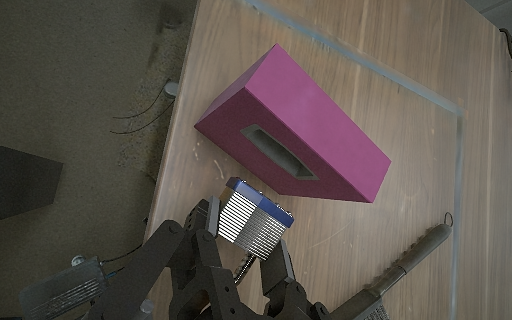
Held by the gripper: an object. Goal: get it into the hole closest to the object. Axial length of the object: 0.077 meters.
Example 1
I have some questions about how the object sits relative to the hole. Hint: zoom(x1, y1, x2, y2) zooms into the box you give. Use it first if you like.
zoom(180, 60, 410, 290)
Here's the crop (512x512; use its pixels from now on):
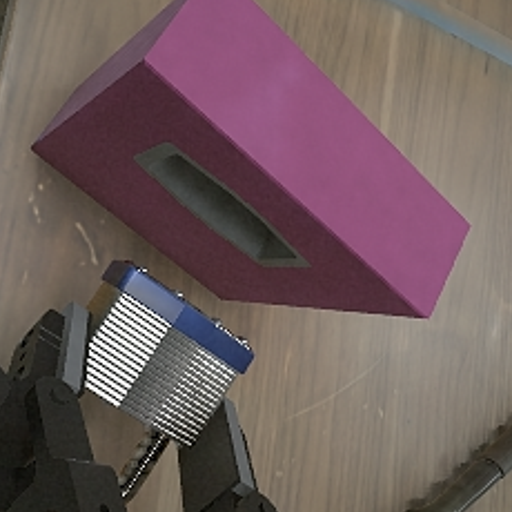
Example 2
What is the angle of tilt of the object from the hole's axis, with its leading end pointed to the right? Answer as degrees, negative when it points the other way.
2
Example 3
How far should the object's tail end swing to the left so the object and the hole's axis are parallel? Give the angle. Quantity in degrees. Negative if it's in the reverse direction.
-2
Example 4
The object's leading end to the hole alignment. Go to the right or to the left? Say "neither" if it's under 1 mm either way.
left
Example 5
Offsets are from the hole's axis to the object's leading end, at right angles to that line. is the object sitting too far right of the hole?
yes
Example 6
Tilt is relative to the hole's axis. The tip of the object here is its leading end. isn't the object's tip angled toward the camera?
yes
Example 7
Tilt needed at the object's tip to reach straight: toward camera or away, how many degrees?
Away, 9°
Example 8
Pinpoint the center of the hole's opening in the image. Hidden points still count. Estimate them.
[221, 211]
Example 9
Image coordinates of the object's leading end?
[188, 299]
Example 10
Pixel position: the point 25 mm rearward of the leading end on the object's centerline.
[145, 366]
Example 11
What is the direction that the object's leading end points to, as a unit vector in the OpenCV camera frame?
[0.55, -0.82, 0.16]
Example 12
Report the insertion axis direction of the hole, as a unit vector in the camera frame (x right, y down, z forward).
[0.52, -0.80, 0.31]
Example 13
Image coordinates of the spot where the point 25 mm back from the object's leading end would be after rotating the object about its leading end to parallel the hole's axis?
[147, 368]
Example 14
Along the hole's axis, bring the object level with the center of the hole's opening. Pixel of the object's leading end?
[236, 220]
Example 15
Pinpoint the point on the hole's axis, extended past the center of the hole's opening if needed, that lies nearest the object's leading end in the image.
[172, 290]
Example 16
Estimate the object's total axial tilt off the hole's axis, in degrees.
9
